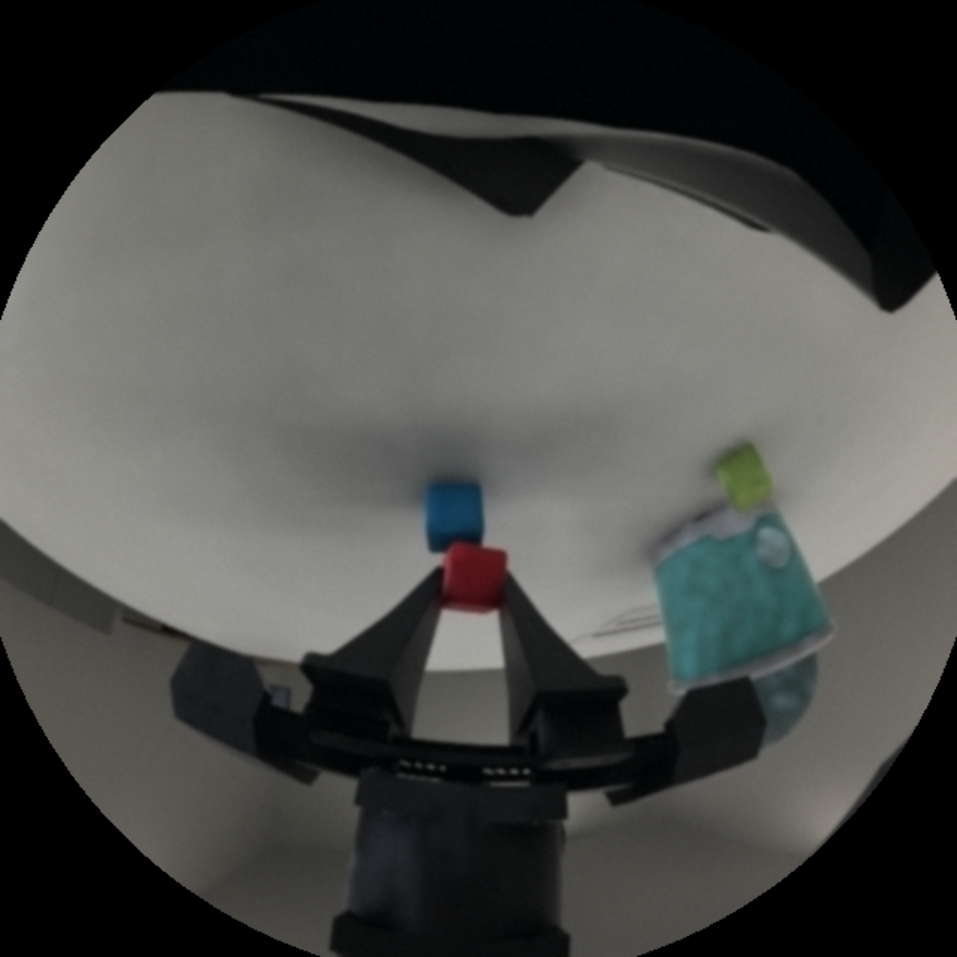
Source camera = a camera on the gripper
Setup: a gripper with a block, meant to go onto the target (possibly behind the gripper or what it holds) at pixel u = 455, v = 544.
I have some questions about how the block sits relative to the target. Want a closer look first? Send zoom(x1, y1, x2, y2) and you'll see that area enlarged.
zoom(390, 490, 560, 660)
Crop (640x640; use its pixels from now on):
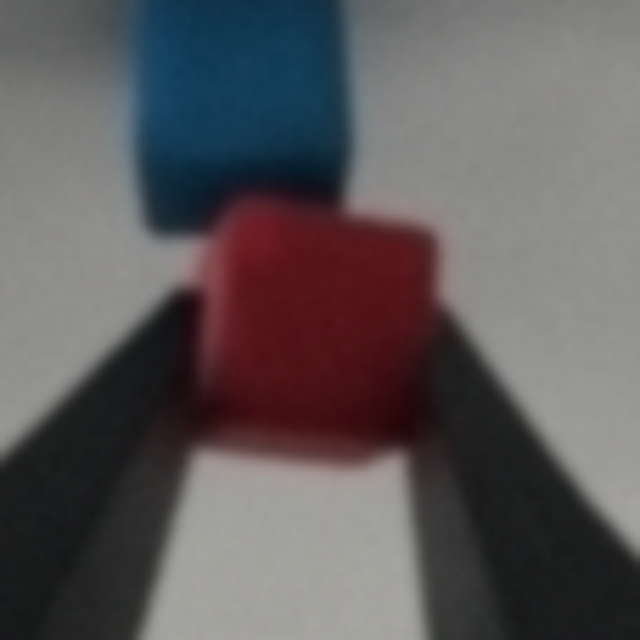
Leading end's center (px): (313, 237)
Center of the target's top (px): (244, 204)
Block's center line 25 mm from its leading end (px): (298, 441)
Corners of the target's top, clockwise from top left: (134, 160), (354, 155), (339, 240), (147, 245)
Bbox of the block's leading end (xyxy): [196, 188, 445, 278]
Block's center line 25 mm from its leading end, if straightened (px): (326, 437)
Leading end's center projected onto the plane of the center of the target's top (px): (311, 201)

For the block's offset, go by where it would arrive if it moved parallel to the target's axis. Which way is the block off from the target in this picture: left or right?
right

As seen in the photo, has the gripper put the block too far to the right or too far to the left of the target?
It has put it too far to the right.

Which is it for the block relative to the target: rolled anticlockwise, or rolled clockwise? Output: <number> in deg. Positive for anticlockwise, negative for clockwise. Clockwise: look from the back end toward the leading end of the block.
-13

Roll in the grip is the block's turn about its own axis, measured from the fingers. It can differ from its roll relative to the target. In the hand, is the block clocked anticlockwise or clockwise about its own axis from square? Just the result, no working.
Clockwise

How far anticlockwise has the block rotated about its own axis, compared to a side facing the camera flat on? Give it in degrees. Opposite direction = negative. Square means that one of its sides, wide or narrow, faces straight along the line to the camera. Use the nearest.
-14

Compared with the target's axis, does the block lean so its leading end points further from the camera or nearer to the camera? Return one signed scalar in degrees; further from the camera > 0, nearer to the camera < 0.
-5

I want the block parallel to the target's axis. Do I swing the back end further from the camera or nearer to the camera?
Nearer

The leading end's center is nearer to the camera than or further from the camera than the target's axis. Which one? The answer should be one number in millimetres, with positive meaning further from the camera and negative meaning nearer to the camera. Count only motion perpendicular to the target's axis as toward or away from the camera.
0.3

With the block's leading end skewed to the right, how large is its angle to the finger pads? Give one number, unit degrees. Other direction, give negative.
0

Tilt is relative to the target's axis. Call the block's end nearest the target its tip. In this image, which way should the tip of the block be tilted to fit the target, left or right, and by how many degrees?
Left, 7 degrees

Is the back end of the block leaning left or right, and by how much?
Left, 7°
